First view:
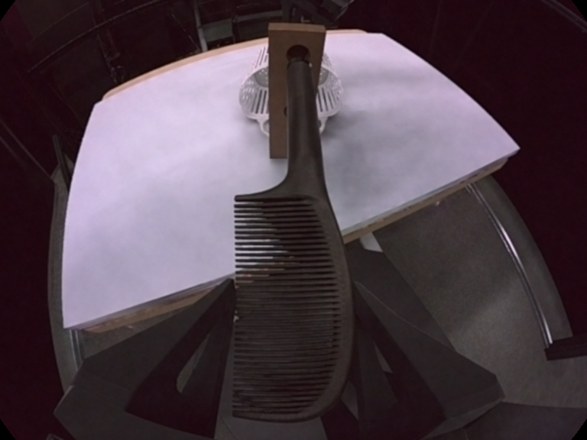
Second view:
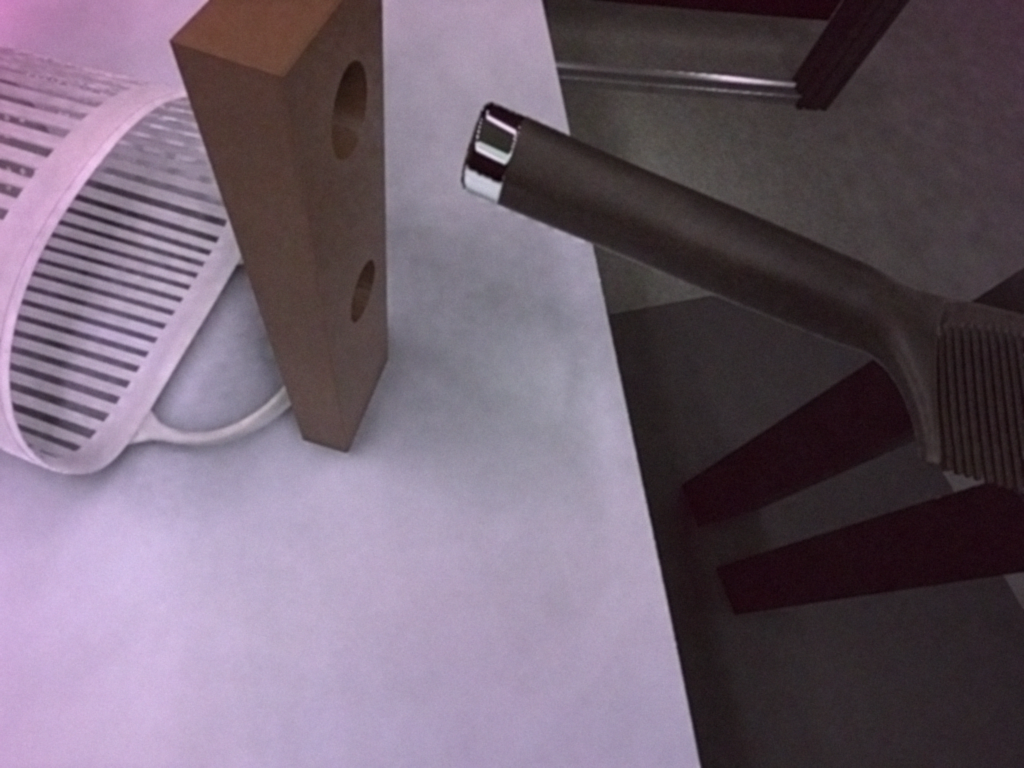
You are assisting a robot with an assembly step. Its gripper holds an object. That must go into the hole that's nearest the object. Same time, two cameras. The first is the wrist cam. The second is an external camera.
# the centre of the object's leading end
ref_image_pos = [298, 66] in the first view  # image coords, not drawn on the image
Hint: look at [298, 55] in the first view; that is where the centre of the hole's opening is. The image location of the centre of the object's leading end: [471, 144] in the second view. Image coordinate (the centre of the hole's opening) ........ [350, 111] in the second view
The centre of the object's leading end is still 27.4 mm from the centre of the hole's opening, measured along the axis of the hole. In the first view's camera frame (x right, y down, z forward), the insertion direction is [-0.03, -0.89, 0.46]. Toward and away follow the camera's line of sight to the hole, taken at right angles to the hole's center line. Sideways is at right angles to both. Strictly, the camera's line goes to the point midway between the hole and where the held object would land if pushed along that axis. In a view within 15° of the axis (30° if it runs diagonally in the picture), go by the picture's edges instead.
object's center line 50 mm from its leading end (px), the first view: [302, 107]
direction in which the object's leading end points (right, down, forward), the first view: [-0.03, -0.92, 0.39]
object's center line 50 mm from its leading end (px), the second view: [685, 227]
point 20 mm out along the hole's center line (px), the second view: [439, 140]
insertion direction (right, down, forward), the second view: [-0.96, -0.29, -0.03]
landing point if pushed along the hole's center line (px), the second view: [348, 105]
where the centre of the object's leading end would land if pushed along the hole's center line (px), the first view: [297, 52]
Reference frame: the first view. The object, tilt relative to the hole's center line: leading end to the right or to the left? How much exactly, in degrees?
right, 1°
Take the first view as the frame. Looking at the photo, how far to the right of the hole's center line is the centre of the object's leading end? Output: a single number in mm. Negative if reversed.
-0.4
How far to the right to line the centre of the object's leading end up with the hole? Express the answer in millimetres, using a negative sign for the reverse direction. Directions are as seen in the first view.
0.4
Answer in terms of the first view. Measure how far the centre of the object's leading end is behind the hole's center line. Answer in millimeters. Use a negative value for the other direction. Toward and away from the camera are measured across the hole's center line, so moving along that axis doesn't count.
-2.3
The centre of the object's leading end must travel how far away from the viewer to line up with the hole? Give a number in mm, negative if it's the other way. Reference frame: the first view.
2.3
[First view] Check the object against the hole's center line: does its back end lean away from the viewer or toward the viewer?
away
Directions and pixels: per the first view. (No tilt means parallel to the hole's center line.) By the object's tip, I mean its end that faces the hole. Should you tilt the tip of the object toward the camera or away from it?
away
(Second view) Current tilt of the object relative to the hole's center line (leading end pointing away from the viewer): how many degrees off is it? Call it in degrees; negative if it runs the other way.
-3
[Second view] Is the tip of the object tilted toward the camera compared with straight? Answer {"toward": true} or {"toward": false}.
{"toward": true}
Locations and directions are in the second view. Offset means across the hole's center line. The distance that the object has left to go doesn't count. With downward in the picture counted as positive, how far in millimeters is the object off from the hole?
-1.1 mm
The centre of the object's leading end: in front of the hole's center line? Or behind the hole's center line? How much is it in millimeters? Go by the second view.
in front, 2.0 mm
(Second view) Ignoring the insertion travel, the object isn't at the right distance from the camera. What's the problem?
It's too close to the camera.
